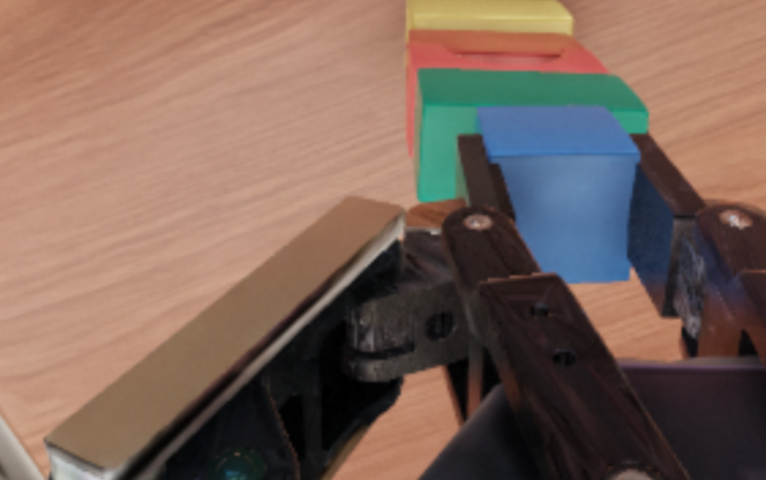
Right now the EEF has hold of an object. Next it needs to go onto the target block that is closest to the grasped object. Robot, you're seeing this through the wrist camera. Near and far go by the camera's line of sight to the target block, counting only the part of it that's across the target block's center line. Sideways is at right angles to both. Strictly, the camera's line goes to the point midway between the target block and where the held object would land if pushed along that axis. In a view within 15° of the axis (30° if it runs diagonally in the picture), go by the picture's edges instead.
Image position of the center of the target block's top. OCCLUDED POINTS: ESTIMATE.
[532, 157]
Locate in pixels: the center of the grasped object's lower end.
[537, 162]
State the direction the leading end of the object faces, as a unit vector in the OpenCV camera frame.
[-0.03, -0.29, 0.96]
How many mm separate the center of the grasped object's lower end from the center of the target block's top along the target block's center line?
19 mm
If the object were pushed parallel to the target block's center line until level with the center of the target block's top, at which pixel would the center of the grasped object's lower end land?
[522, 131]
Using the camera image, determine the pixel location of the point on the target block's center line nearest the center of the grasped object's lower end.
[549, 191]
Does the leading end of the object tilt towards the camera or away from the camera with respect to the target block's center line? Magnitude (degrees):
2° away
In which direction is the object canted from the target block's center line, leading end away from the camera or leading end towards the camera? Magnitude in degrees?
2° away
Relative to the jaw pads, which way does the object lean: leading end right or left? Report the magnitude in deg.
0°
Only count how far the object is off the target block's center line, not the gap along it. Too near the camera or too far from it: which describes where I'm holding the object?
Too near the camera.
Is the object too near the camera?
Yes
